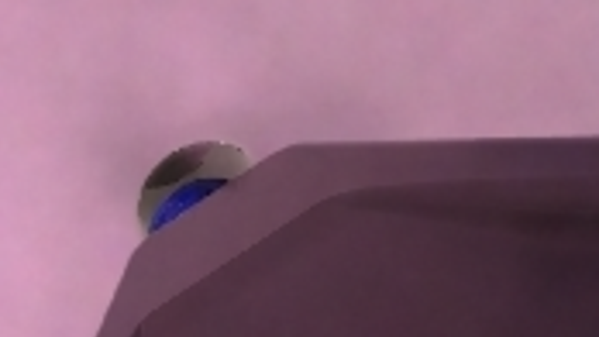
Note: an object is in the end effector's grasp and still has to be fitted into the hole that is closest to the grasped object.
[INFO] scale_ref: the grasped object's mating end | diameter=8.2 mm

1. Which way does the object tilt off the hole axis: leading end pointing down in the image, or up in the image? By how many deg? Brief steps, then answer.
Leading end at [207, 235]
10 mm back along its center line: [237, 289]
If it were straight, that would be at [251, 306]
The difference has a component of 18.4 px up in the image
At about 15.05 px/mm, that's 18.4 / 15.05 = 1.2 mm
Its tail end leans asin(1.2 / 10) = 7° that way, so its leading end points down in the image
Answer: 7° down

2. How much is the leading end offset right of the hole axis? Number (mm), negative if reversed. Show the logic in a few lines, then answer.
Leading end at [207, 235], hole at [203, 205]
Gap along the axis ≈ 7.3 mm
Pushed straight in, it lands at [180, 190]
Its miss has a component of 23.5 px left
Scale that way ≈ 14.13 px/mm
Offset = 23.5 / 14.13 = 1.7 mm
Answer: -1.7

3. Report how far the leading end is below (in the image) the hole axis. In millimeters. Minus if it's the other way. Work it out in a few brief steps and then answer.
Leading end at [207, 235], hole at [203, 205]
Gap along the axis ≈ 7.3 mm
Pushed straight in, it lands at [180, 190]
Its miss has a component of 18.0 px up in the image
Scale that way ≈ 13.23 px/mm
Offset = 18.0 / 13.23 = 1.4 mm
Answer: -1.4

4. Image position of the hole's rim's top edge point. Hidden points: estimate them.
[202, 144]

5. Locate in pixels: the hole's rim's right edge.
[266, 196]

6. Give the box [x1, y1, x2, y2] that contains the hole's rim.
[139, 144, 266, 265]

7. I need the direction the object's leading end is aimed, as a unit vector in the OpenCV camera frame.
[-0.24, -0.14, 0.96]

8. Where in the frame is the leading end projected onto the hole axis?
[232, 250]
